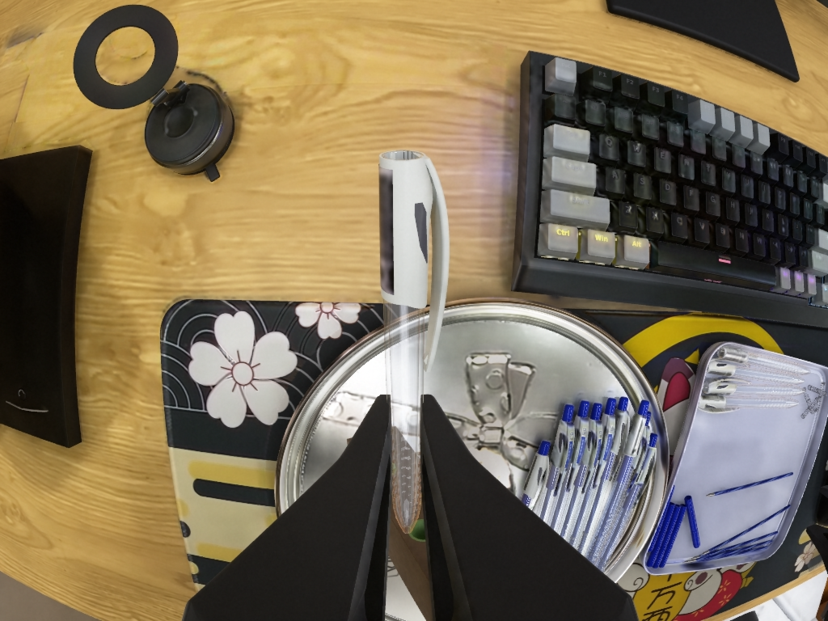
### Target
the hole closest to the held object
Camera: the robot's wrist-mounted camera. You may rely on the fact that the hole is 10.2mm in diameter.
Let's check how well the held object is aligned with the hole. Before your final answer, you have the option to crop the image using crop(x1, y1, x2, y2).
crop(320, 451, 490, 621)
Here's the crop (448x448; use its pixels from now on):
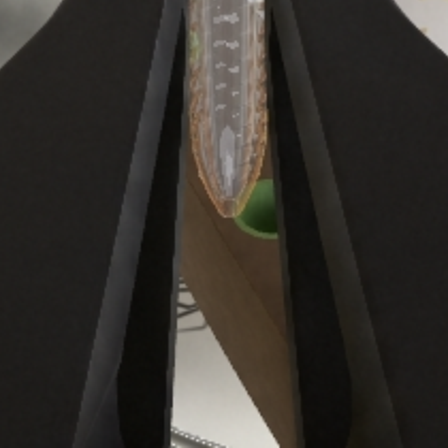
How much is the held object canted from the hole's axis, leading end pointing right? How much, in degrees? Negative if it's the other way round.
-1
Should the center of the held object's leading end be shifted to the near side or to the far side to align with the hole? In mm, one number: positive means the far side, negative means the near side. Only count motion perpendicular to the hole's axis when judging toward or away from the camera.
9.9
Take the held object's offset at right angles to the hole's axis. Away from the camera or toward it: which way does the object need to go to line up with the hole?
away
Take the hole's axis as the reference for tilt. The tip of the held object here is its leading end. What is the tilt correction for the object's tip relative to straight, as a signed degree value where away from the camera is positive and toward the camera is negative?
-13°
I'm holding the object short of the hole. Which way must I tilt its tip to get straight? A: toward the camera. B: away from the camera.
A
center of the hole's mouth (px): [271, 208]
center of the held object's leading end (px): [230, 207]
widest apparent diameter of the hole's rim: 67 px
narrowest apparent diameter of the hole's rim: 49 px
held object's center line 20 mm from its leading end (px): [229, 138]
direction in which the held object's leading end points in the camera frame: [-0.01, 0.83, 0.56]
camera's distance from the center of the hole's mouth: 17.7 cm
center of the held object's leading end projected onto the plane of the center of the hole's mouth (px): [231, 259]
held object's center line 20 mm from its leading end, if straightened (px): [226, 109]
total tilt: 13°
